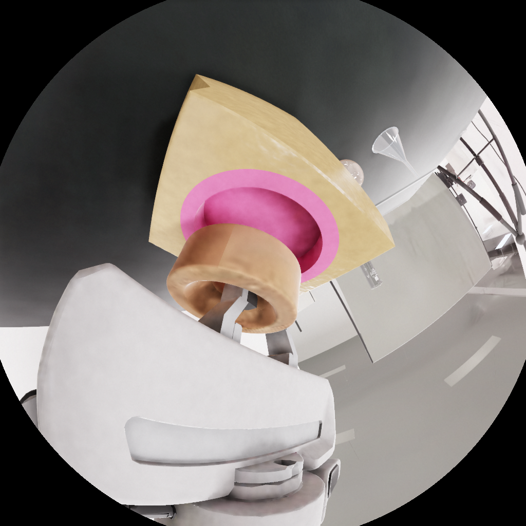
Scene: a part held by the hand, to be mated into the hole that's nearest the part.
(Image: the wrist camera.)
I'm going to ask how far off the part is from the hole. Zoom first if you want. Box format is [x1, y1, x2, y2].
[100, 140, 360, 400]
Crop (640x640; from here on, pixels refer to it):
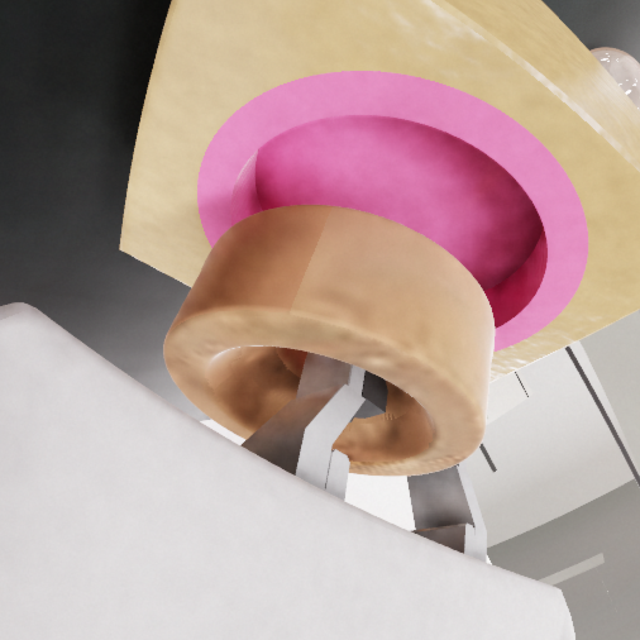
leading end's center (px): (345, 318)
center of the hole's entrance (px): (382, 256)
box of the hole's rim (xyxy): [230, 115, 547, 344]
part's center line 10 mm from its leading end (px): (336, 348)
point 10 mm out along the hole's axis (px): (374, 285)
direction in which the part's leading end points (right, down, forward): [0.17, -0.76, 0.63]
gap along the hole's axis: 12.9 mm
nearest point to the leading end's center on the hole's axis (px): (371, 294)
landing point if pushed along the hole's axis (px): (356, 281)
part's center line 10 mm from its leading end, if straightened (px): (336, 349)

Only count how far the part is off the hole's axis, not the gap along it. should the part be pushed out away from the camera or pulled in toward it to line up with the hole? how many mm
pulled in toward the camera, 13.8 mm

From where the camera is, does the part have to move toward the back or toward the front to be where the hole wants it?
front

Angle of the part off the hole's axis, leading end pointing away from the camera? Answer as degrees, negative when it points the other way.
+3

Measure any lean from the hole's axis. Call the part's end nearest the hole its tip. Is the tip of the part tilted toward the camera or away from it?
away
